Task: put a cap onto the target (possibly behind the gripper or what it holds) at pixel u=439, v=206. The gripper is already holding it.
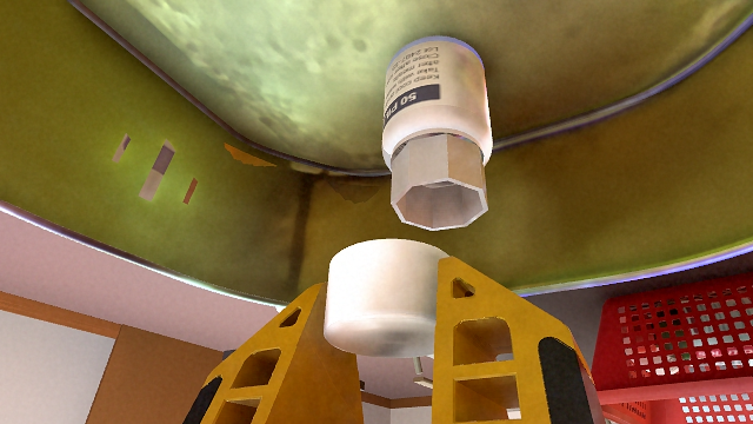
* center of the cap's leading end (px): (392, 269)
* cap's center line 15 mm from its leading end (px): (392, 322)
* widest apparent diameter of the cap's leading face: 126 px
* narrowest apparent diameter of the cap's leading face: 56 px
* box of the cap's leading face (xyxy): [329, 237, 455, 294]
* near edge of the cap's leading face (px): (389, 237)
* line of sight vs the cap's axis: 64°
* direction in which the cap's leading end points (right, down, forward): [0.02, -0.83, 0.55]
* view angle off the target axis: 57°
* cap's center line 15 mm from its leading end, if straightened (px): (390, 322)
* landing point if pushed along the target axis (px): (394, 205)
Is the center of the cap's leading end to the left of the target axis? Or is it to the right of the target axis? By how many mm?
left, 13.6 mm
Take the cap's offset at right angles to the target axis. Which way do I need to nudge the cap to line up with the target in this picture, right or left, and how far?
Right, 13.6 mm
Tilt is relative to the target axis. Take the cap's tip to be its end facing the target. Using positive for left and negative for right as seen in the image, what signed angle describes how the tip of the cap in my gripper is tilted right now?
2°
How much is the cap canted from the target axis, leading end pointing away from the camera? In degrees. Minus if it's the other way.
1
